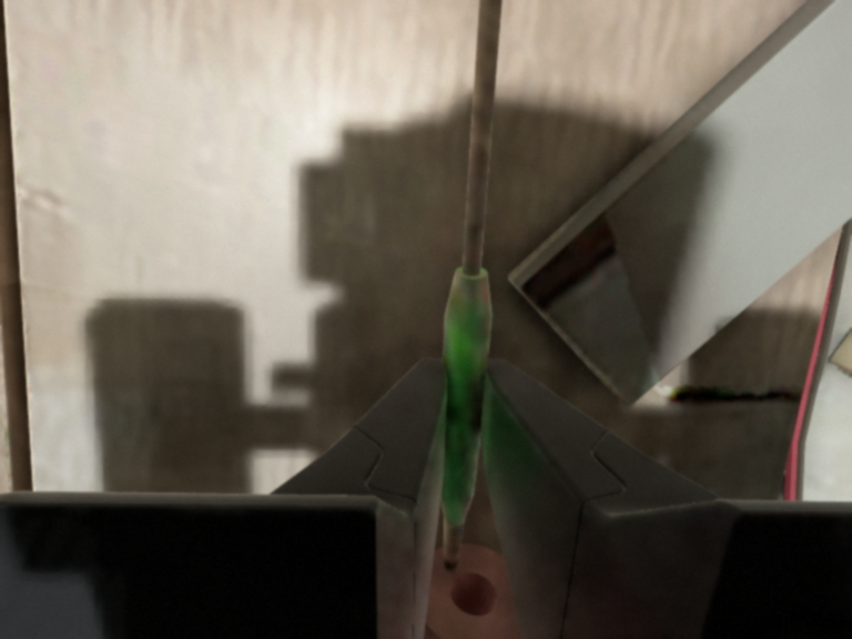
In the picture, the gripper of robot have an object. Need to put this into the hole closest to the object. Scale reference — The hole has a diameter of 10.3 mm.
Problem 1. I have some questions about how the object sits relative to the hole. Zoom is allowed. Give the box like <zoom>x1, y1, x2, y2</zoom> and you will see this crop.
<zoom>320, 409, 550, 639</zoom>
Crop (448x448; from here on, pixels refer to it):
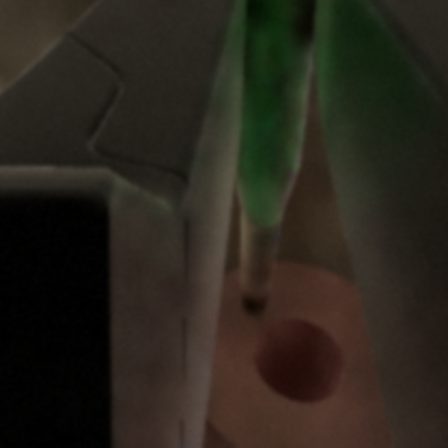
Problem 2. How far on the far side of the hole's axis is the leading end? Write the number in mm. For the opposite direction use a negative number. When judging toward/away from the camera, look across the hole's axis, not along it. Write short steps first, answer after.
Leading end at [254, 305], hole at [299, 359]
Gap along the axis ≈ 1.2 mm
Pushed straight in, it lands at [252, 313]
Its miss has a component of 28.3 px away from the camera
Scale that way ≈ 7.58 px/mm
Offset = 28.3 / 7.58 = 3.7 mm
So: 3.7
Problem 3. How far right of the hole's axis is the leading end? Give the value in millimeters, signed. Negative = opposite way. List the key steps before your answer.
Leading end at [254, 305], hole at [299, 359]
Gap along the axis ≈ 1.2 mm
Pushed straight in, it lands at [252, 313]
Its miss has a component of 56.9 px left
Scale that way ≈ 9.16 px/mm
Offset = 56.9 / 9.16 = 6.2 mm
So: -6.2
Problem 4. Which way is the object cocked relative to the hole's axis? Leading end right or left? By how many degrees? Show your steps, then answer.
Leading end at [254, 305]
30 mm back along its center line: [268, 103]
If it were straight, that would be at [305, 104]
The difference has a component of 35.3 px left
At about 10.1 px/mm, that's 35.3 / 10.1 = 3.5 mm
Its back end leans asin(3.5 / 30) = 7° that way, so its leading end points right
So: right, 7°
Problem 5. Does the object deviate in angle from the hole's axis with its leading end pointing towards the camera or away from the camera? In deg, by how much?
away, 2°
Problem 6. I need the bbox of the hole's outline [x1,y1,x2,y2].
[253, 318, 345, 402]
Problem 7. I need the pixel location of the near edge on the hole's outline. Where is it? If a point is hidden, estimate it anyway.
[289, 399]
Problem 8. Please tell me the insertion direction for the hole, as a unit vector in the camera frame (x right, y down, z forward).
[-0.15, 0.87, 0.48]
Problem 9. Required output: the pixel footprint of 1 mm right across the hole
9.4
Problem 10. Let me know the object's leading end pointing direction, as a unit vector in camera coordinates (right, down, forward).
[-0.03, 0.87, 0.49]
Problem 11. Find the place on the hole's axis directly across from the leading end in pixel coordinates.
[301, 351]
